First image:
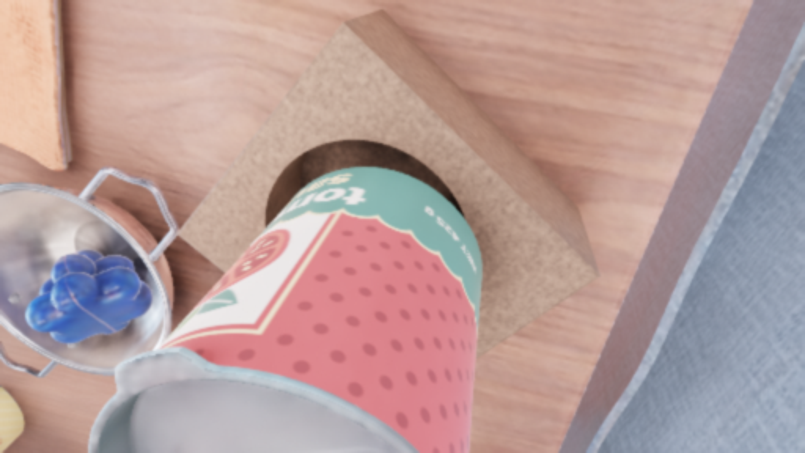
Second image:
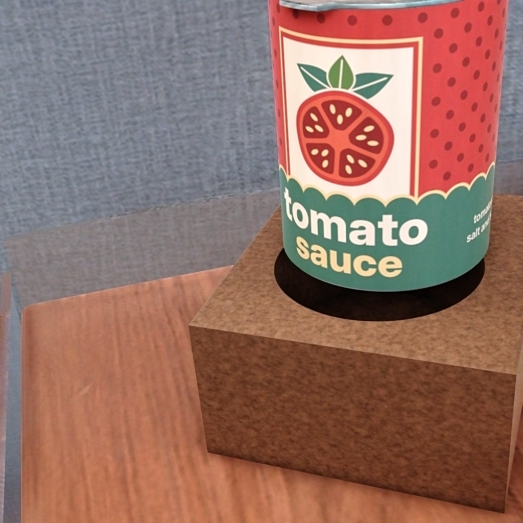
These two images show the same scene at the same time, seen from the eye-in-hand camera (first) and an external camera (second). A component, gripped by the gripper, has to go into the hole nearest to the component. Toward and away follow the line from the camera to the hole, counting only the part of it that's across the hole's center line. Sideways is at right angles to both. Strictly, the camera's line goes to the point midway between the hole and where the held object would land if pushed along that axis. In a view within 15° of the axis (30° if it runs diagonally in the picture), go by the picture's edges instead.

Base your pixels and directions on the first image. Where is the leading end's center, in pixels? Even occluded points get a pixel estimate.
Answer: [377, 264]
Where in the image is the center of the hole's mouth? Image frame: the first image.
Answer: [364, 240]
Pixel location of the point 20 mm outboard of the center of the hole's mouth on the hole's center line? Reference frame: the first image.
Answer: [347, 274]
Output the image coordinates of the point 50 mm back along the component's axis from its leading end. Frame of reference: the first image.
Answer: [326, 382]
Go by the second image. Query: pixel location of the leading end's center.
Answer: [383, 238]
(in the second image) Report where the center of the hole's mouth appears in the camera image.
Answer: [377, 262]
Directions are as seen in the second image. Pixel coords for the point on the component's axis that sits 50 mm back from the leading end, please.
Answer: [385, 86]
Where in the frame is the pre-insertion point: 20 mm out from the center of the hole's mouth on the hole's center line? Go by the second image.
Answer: [376, 205]
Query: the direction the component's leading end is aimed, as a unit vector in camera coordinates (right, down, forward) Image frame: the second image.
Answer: [0.07, 0.86, 0.50]
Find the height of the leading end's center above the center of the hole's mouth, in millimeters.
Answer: 5 mm
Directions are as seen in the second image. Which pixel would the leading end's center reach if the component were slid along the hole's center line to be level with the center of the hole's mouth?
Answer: [384, 251]
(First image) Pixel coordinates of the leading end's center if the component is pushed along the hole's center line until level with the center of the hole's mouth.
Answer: [380, 256]
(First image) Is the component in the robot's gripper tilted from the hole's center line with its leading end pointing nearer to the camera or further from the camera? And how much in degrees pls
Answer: nearer, 0.9°
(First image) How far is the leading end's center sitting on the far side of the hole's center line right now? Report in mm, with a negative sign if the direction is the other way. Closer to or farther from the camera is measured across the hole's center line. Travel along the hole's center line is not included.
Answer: +3
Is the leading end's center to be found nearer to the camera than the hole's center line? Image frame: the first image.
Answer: no
